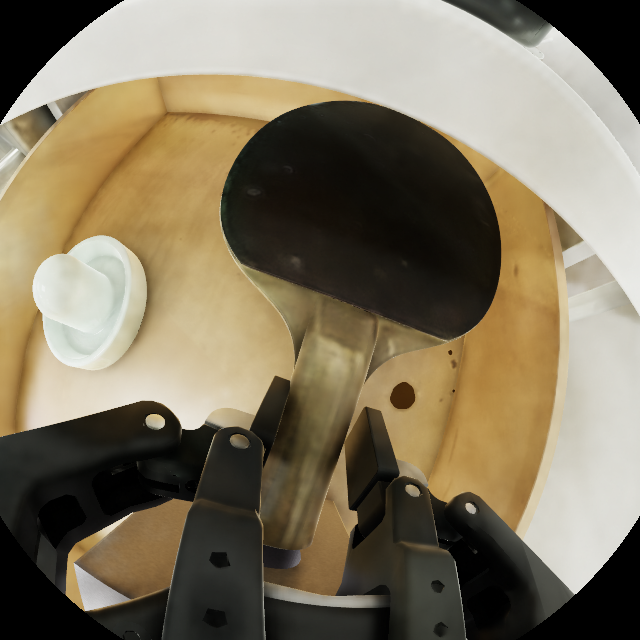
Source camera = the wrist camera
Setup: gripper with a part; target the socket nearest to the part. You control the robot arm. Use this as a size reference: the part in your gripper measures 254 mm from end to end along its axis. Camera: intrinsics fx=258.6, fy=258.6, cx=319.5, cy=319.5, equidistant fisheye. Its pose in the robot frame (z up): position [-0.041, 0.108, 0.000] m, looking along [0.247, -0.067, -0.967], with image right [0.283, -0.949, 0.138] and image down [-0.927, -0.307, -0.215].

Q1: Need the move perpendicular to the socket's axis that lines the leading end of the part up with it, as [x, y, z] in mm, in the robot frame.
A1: [0.0, 3.1, 1.8]
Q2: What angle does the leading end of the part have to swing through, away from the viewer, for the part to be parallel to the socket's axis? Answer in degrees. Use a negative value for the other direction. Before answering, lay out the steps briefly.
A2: If it were straight, the part would be seen about 56° from end-on
It's seen about 56° from end-on
Its rear end leans 56 - 56 = 0°
So: 0
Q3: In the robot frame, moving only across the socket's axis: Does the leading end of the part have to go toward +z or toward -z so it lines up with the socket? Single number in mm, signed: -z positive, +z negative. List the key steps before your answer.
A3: Move to the right ≈ -2.8 mm, along [0.00, -0.99, 0.12]
Move away from the viewer ≈ -2.2 mm, along [0.00, -0.12, -0.99]
z: -2.8 × 0.12 + -2.2 × -0.99 = 1.8 mm
So: -1.8
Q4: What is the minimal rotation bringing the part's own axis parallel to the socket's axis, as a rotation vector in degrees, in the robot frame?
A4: [0, 1, 2]
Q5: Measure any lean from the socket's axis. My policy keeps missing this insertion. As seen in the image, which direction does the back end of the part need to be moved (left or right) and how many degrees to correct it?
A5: Left, 2 degrees
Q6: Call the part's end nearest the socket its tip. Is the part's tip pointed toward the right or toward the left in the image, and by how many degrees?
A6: Toward the left, 2°
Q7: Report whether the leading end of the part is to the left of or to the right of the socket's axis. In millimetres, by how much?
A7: 2.8 mm right
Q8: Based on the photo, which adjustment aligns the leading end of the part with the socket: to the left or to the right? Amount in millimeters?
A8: 2.8 mm left
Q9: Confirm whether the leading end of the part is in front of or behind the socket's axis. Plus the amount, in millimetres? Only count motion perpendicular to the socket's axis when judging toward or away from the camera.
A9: 2.2 mm behind
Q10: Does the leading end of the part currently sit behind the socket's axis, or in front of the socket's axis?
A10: behind
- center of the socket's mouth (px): (260, 545)
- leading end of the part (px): (272, 531)
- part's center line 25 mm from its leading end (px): (289, 484)
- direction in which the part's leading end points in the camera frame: [-0.32, 0.92, -0.24]
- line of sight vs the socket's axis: 53 degrees
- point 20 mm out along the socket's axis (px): (271, 510)
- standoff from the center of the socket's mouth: 8.2 mm
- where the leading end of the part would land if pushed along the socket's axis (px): (267, 544)
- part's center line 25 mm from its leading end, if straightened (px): (287, 483)
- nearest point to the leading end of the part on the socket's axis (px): (264, 531)
